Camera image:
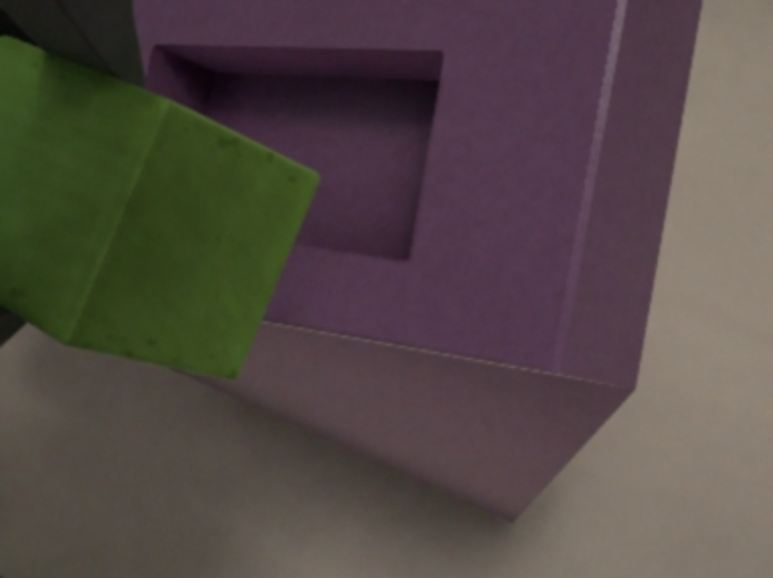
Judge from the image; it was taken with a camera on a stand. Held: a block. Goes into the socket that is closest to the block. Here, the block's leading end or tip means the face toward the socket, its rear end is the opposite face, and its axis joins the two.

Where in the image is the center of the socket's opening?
(269, 143)
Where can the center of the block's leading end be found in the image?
(133, 207)
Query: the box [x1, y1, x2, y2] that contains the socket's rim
[115, 44, 449, 261]
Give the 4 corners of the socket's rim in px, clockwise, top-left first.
(153, 44), (449, 50), (408, 261), (115, 221)
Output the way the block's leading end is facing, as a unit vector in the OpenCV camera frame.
[0.45, 0.23, 0.86]
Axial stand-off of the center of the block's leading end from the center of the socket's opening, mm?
35.2 mm
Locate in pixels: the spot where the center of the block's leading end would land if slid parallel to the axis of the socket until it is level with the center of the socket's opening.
(295, 252)
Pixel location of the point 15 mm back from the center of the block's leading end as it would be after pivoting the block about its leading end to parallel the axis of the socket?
(43, 182)
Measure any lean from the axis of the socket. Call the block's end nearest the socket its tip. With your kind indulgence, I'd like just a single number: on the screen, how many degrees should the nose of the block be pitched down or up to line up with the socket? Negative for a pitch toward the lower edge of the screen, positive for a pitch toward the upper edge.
+3.6°
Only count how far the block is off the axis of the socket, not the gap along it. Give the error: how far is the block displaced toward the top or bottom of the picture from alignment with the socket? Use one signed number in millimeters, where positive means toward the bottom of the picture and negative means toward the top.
+16.1 mm
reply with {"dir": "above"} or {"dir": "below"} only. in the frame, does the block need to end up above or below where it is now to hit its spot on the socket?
{"dir": "above"}
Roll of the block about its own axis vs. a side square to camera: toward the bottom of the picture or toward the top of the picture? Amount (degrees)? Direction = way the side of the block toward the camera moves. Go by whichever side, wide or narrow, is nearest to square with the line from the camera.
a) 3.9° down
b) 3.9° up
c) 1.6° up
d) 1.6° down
a
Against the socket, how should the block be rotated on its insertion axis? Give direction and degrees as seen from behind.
Anticlockwise 13.0°
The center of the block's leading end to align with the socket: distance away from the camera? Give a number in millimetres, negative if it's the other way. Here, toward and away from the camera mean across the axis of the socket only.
13.5
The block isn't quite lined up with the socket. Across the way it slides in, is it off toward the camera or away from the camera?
toward
